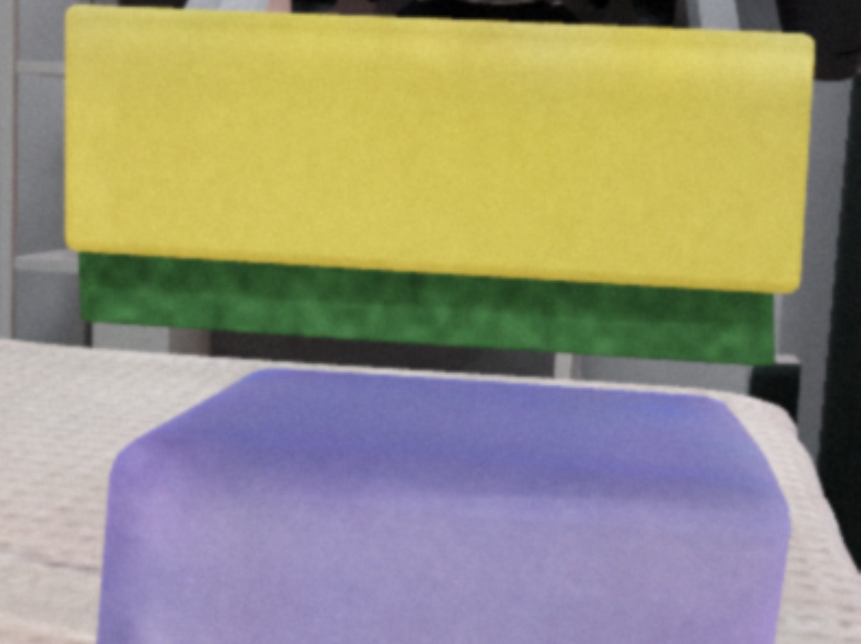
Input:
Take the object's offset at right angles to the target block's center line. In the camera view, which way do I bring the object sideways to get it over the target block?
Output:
To the right
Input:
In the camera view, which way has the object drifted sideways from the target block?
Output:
To the left
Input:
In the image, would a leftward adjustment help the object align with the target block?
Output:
No
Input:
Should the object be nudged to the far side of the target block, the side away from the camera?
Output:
No
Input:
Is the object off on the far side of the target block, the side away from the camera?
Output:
Yes
